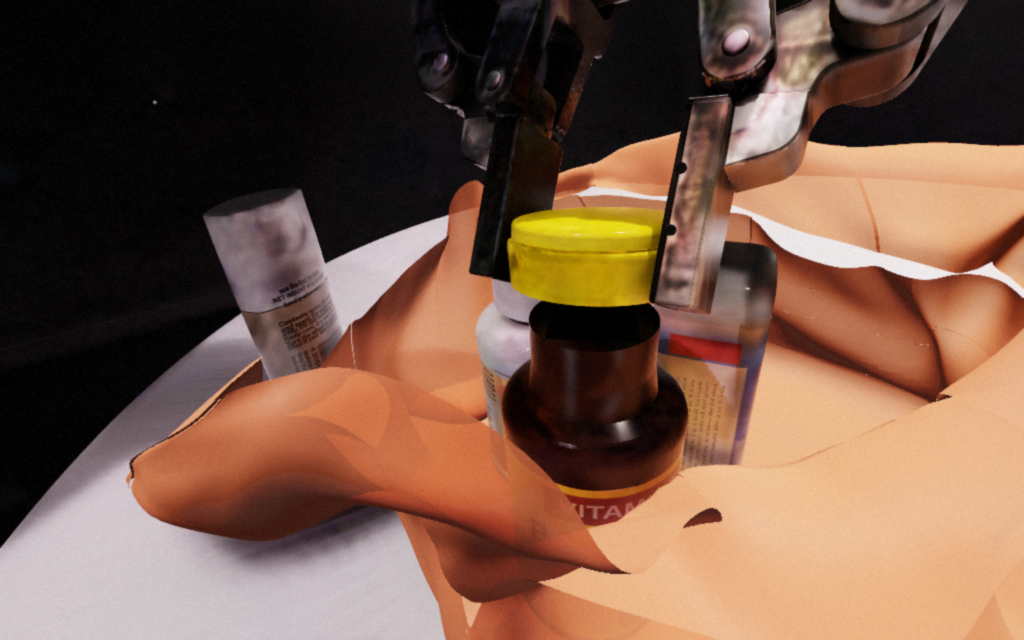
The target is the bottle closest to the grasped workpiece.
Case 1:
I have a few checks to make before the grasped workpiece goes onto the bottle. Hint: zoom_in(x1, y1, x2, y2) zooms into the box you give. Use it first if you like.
zoom_in(450, 160, 710, 420)
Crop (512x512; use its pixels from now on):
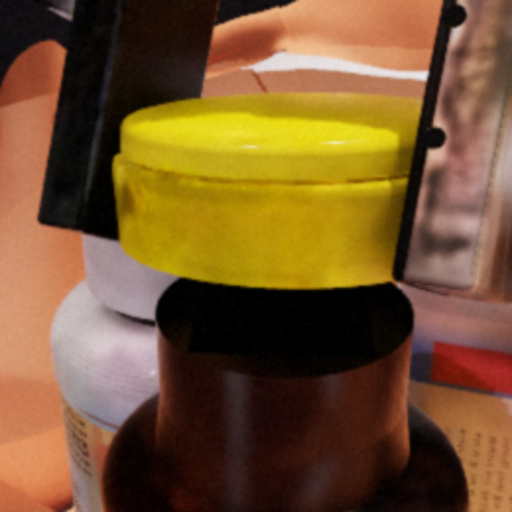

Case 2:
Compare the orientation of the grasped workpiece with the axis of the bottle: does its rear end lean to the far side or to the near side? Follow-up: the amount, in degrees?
Far side, 9°
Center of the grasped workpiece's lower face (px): [287, 234]
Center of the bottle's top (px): [281, 308]
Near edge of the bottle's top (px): [280, 379]
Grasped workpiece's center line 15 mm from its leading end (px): [290, 106]
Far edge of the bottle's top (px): [282, 252]
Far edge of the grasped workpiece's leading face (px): [287, 196]
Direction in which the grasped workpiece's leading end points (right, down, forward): [0.04, 0.94, 0.35]
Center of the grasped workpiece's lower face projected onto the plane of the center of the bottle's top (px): [285, 307]
